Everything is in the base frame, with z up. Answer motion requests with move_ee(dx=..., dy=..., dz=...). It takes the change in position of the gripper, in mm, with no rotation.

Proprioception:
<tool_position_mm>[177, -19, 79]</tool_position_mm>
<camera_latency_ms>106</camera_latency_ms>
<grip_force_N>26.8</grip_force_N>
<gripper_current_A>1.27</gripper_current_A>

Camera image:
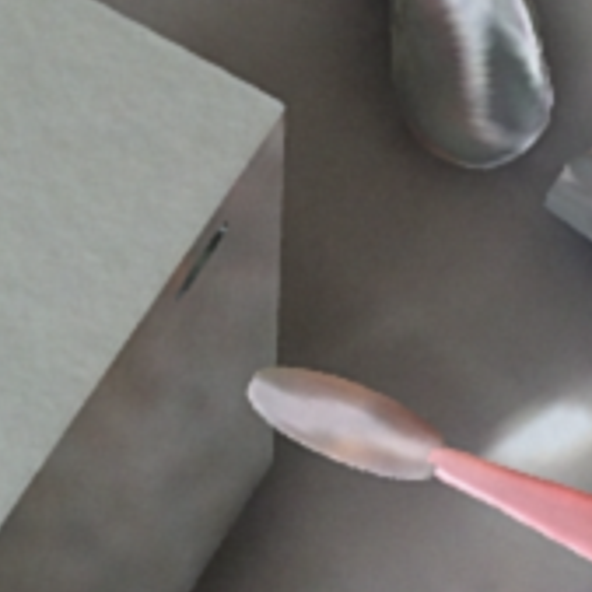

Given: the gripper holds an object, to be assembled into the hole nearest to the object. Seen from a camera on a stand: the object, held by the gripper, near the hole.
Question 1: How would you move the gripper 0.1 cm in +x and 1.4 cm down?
move_ee(dx=1, dy=0, dz=-14)
